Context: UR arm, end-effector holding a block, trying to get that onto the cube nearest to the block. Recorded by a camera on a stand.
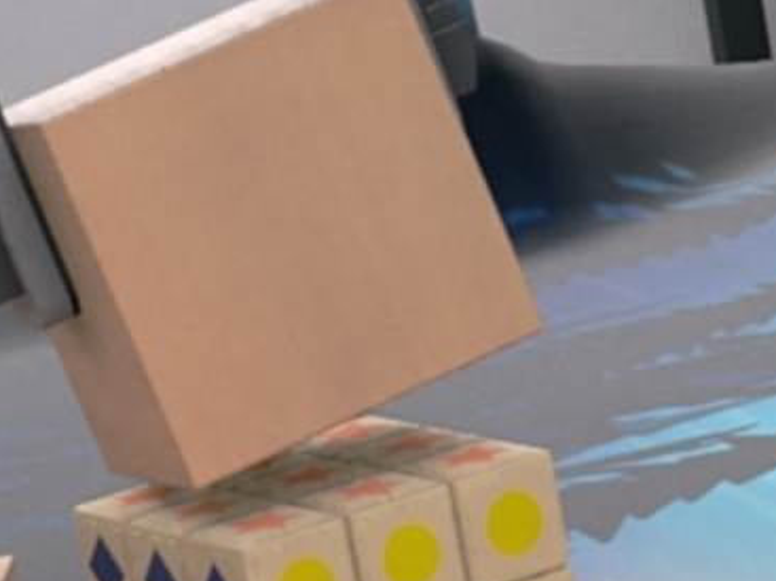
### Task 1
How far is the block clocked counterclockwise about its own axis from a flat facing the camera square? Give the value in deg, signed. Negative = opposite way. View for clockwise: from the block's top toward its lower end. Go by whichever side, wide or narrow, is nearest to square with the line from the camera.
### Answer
+13

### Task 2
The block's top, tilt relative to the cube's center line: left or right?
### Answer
Left

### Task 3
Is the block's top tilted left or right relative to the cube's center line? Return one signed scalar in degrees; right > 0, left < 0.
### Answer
-12

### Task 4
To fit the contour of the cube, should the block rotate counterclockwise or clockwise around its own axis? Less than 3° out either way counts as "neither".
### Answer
Counterclockwise

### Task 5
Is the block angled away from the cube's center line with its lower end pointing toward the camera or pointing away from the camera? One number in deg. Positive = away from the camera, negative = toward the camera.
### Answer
-4

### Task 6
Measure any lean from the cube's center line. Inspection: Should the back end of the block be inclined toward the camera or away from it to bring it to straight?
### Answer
The back end should be inclined 4° toward the camera.
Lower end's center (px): [322, 403]
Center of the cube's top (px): [308, 476]
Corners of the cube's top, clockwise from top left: [68, 505], [370, 411], [554, 446], [240, 546]
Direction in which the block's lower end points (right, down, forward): [0.39, 0.91, 0.14]
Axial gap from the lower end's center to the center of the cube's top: 11 mm
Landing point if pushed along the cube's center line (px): [335, 470]
